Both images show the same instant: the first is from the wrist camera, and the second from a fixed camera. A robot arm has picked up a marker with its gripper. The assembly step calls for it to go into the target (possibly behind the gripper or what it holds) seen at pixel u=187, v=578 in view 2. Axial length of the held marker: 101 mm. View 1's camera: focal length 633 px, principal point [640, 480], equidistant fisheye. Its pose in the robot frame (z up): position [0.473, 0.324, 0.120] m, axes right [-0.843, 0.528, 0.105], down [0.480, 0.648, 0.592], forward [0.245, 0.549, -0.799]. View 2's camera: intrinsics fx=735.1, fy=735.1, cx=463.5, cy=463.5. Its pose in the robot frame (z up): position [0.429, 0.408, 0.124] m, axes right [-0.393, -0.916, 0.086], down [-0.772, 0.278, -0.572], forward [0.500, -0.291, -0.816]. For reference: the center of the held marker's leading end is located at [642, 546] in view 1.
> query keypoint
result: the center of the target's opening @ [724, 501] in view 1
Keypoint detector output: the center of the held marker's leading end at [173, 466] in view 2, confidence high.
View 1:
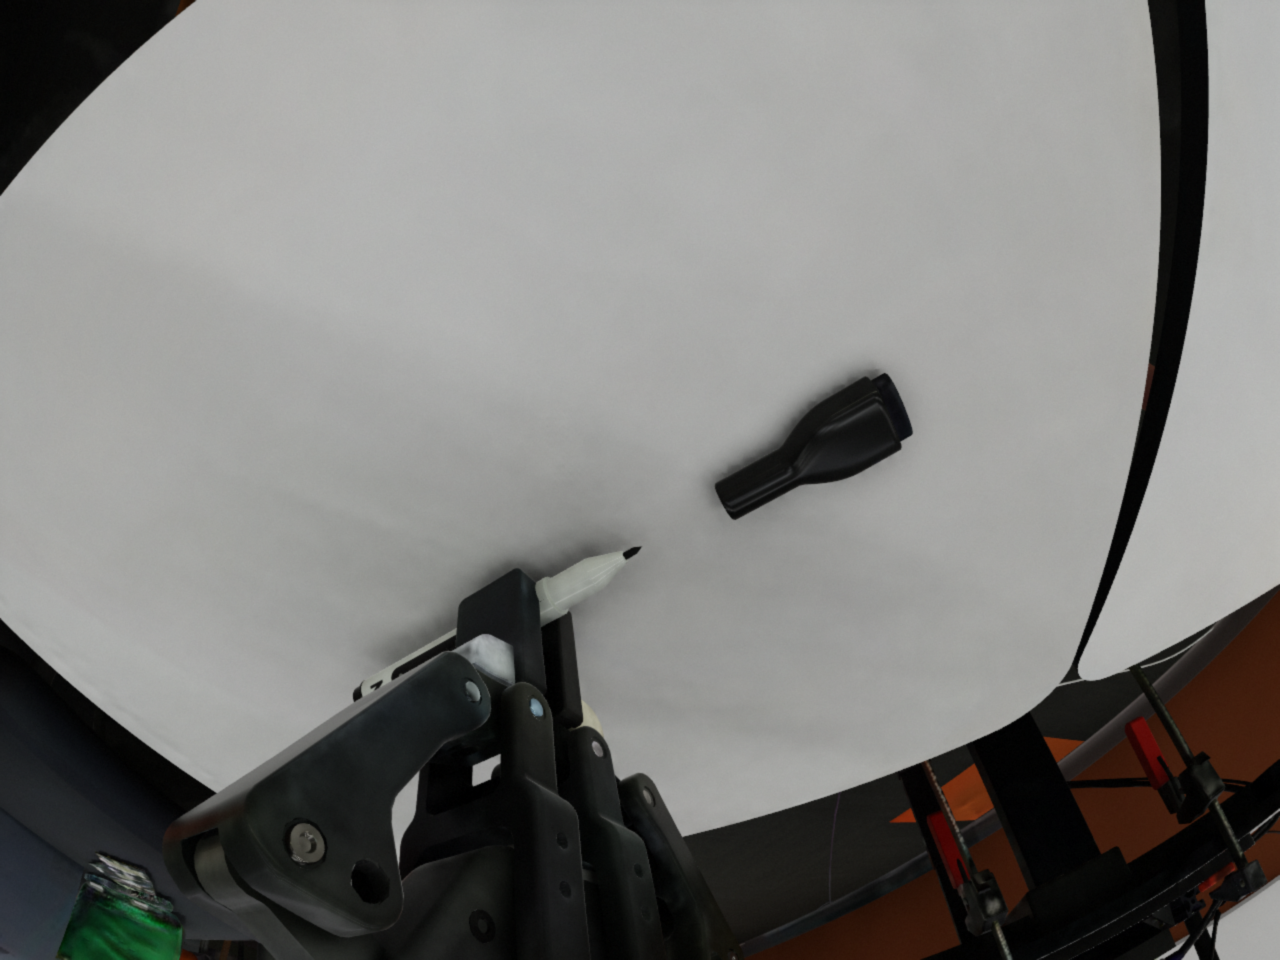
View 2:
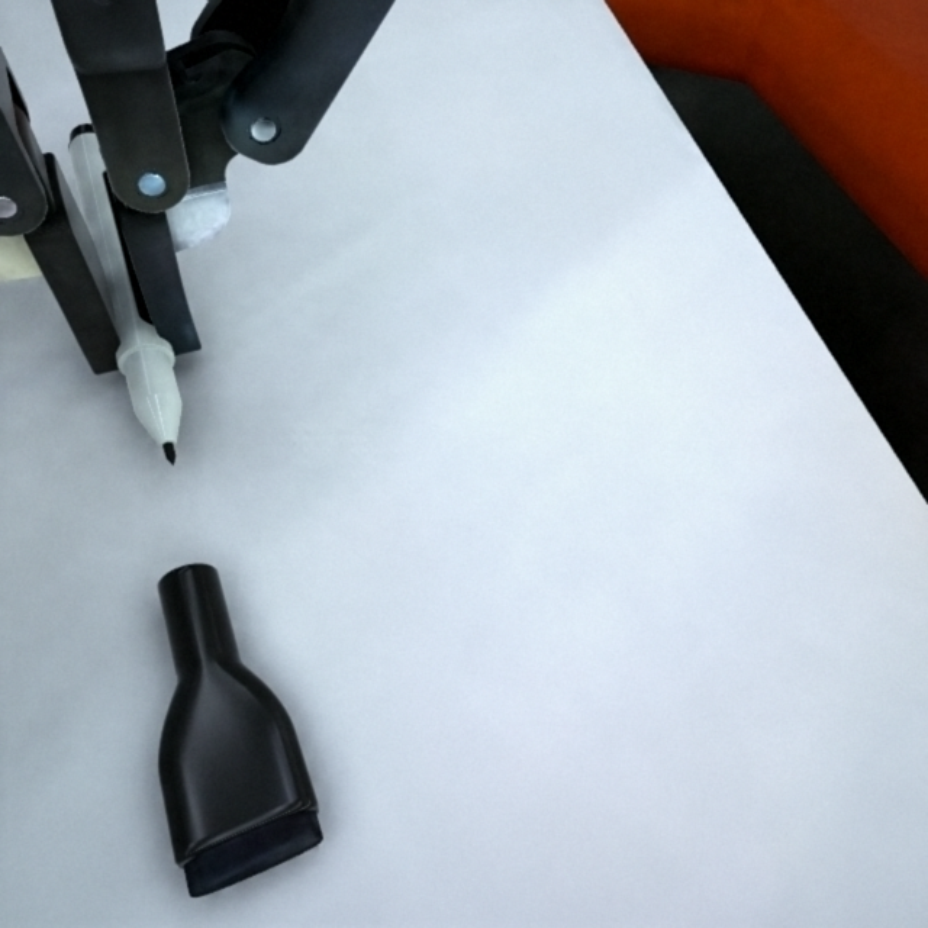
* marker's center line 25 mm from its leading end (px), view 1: [558, 593]
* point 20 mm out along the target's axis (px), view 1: [652, 540]
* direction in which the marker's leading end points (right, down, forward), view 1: [0.84, -0.51, -0.21]
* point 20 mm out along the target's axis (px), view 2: [165, 487]
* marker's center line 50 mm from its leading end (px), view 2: [125, 280]
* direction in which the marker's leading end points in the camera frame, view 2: [0.39, 0.80, -0.46]
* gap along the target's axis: 21.9 mm
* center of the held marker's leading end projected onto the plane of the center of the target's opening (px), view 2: [198, 566]
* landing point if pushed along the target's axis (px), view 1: [722, 503]
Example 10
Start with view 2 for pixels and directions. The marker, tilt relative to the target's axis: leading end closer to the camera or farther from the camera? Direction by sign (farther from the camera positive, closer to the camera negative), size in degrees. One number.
3.0
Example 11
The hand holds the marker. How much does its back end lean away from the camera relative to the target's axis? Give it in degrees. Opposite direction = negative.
-3.0
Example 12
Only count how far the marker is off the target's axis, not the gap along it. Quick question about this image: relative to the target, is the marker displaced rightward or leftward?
It's displaced rightward.
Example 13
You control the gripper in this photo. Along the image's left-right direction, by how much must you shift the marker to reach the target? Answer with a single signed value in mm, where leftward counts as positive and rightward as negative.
+2.1 mm
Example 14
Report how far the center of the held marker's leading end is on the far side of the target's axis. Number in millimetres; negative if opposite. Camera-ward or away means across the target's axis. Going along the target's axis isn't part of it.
-3.2
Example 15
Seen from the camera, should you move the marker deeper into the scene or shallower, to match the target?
Deeper
